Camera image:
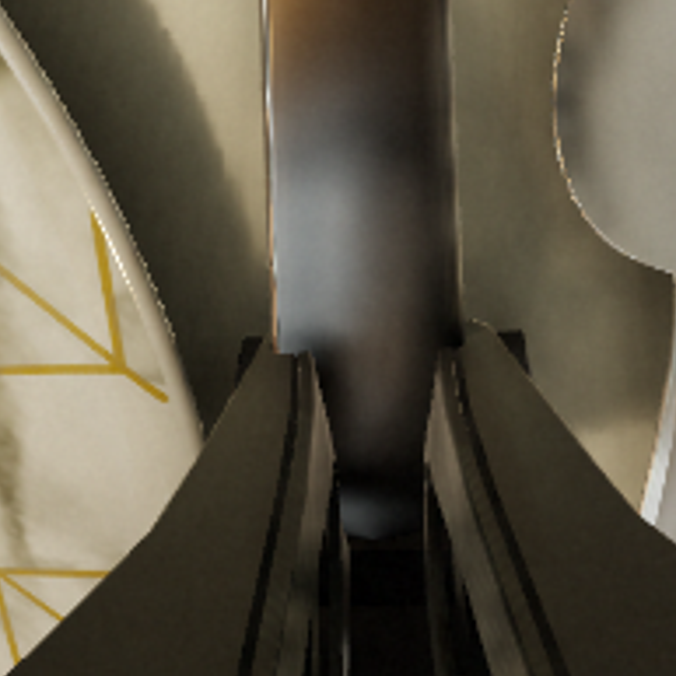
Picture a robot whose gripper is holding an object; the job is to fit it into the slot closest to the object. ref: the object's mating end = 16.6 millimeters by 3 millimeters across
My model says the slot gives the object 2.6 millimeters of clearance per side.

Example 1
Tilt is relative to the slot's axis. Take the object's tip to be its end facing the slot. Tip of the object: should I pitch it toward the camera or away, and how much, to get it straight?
Toward, 11°
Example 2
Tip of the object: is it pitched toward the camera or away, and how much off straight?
Away, 11°
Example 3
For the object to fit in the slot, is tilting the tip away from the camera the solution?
No
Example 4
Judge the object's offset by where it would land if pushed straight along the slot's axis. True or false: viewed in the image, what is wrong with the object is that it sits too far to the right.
False
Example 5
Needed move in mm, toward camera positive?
3.9 mm
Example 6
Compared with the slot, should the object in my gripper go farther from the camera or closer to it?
It should go closer to the camera.
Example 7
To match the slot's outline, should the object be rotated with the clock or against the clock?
with
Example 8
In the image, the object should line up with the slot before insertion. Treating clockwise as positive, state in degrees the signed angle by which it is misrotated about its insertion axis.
-3°
